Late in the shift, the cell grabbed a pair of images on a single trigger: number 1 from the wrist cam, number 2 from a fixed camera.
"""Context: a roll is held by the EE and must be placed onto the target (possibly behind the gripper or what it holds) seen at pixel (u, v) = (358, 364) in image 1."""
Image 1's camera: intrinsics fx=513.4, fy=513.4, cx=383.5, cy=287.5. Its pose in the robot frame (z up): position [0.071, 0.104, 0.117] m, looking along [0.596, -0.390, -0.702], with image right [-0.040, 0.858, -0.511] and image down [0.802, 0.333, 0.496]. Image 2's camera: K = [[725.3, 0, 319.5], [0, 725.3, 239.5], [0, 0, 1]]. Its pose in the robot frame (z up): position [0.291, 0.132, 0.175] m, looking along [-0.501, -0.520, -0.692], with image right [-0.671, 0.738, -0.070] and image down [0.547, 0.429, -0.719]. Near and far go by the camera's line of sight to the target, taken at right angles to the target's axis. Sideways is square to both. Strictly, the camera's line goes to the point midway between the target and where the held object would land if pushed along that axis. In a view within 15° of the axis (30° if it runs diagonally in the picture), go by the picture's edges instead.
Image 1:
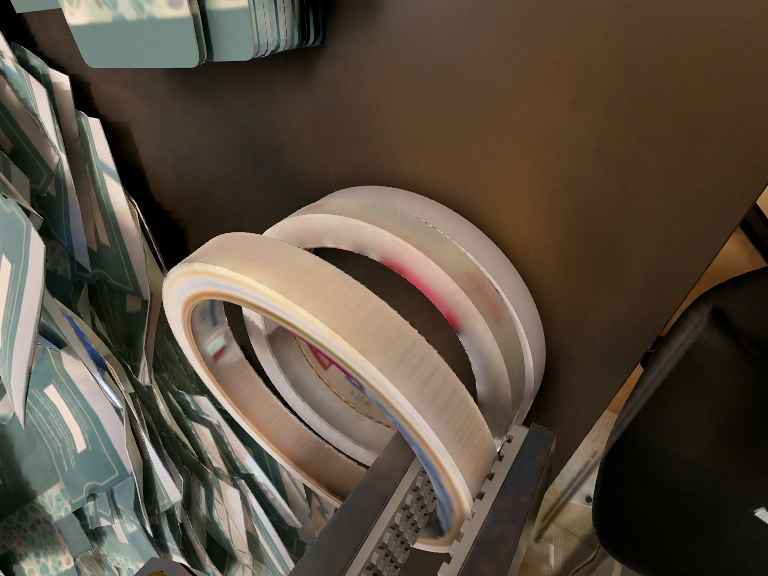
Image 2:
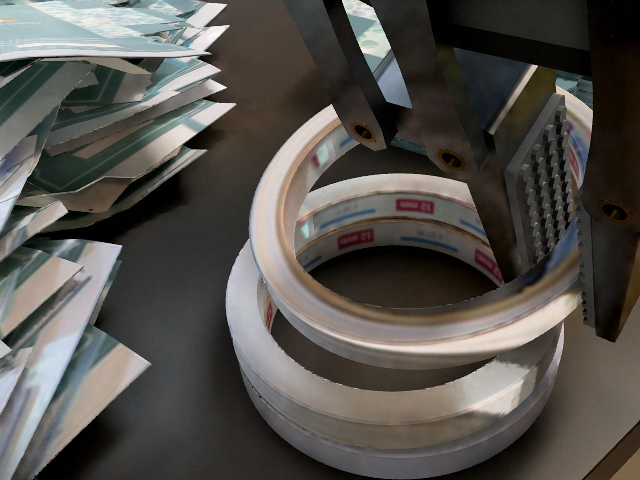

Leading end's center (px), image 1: (333, 387)
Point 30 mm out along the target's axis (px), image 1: (294, 434)
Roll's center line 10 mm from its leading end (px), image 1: (307, 417)
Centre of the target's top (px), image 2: (393, 277)
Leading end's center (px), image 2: (431, 214)
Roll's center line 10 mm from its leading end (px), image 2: (426, 188)
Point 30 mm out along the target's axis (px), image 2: (393, 196)
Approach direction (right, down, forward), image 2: [0.07, 0.72, 0.69]
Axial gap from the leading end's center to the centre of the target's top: 19 mm
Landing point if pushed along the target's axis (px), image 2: (428, 264)
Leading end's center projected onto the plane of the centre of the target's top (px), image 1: (372, 344)
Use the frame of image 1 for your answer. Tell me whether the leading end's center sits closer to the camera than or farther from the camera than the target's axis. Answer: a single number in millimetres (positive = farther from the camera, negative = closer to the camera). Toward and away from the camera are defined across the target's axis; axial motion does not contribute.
-11
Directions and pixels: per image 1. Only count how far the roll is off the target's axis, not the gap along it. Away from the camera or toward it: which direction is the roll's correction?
Away from the camera.
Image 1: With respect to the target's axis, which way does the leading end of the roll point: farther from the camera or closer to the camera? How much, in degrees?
Closer, 11°
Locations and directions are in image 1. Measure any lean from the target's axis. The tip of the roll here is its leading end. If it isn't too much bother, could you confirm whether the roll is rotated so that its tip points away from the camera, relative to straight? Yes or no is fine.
No
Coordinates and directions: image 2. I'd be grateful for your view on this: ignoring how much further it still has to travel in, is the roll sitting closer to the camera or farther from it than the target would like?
farther
